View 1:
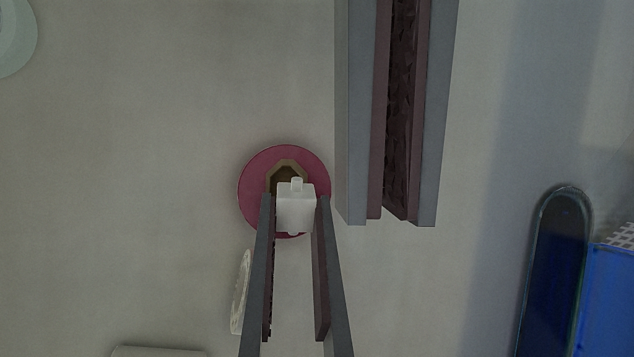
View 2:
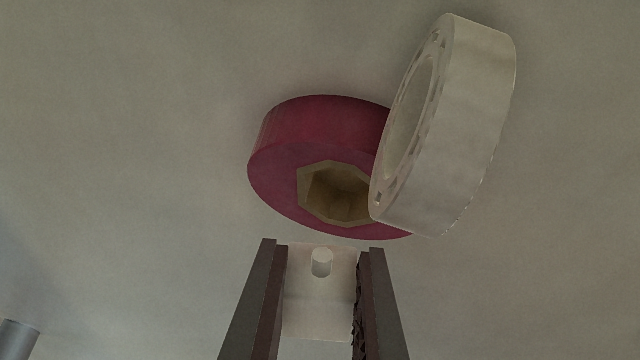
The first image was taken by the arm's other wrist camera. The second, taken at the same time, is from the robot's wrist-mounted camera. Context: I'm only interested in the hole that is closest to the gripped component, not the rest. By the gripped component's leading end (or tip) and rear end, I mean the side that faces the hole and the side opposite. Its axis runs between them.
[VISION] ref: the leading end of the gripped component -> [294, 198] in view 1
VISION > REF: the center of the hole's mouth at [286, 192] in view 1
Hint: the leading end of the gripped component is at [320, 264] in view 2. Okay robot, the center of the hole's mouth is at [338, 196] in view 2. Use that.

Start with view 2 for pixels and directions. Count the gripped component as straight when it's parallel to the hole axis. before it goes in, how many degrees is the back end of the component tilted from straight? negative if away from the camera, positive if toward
+19°

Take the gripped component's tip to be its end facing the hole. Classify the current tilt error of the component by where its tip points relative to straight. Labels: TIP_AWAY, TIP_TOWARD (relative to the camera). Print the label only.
TIP_AWAY

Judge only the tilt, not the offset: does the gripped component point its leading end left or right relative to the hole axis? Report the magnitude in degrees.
Left, 8°
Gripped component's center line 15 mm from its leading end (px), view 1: [295, 213]
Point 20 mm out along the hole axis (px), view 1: [294, 197]
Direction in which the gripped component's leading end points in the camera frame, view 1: [-0.10, -0.39, 0.91]
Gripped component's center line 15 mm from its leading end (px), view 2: [317, 313]
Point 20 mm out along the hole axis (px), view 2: [320, 263]
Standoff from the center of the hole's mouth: 0.0204 m
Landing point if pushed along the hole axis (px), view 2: [338, 196]
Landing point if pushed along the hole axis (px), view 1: [286, 192]

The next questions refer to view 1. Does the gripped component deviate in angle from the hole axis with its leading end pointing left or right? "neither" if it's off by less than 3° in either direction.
Right

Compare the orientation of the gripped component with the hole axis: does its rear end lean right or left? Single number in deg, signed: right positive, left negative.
-10
